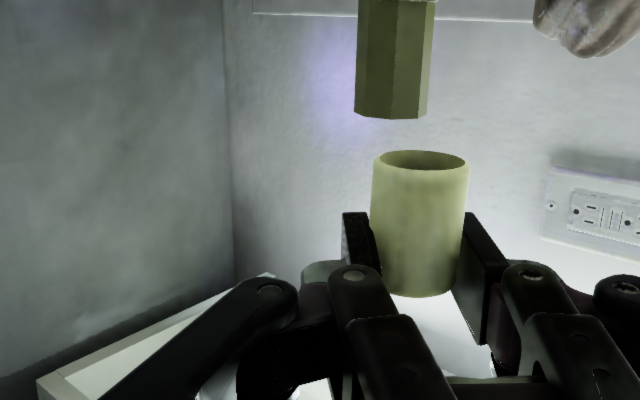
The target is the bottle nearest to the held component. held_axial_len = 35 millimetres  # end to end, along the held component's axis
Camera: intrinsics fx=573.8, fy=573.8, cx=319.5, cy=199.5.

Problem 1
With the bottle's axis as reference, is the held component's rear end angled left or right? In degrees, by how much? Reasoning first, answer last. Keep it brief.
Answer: Leading end at (421, 159)
30 mm back along its center line: (414, 264)
If it were straight, that would be at (413, 264)
The difference has a component of 0.6 px right
At about 3.67 px/mm, that's 0.6 / 3.67 = 0.2 mm
Its rear end leans asin(0.2 / 30) = 0° that way
Answer: 0°

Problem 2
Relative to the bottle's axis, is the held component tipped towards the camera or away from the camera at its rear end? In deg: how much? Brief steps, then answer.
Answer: Leading end at (421, 159)
30 mm back along its center line: (414, 264)
If it were straight, that would be at (413, 264)
The difference has a component of 0.2 px towards the camera
At about 1.51 px/mm, that's 0.2 / 1.51 = 0.1 mm
Its rear end leans asin(0.1 / 30) = 0° that way
Answer: 0°

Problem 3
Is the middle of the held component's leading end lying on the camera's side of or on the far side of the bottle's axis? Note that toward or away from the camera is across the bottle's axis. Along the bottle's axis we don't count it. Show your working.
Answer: Leading end at (421, 159), bottle at (389, 113)
Gap along the axis ≈ 8.2 mm
Pushed straight on, it lands at (424, 128)
Its miss has a component of 13.1 px towards the camera
Scale that way ≈ 0.66 px/mm
Offset = 13.1 / 0.66 = 19.8 mm
Answer: camera's side
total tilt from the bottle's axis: 0°
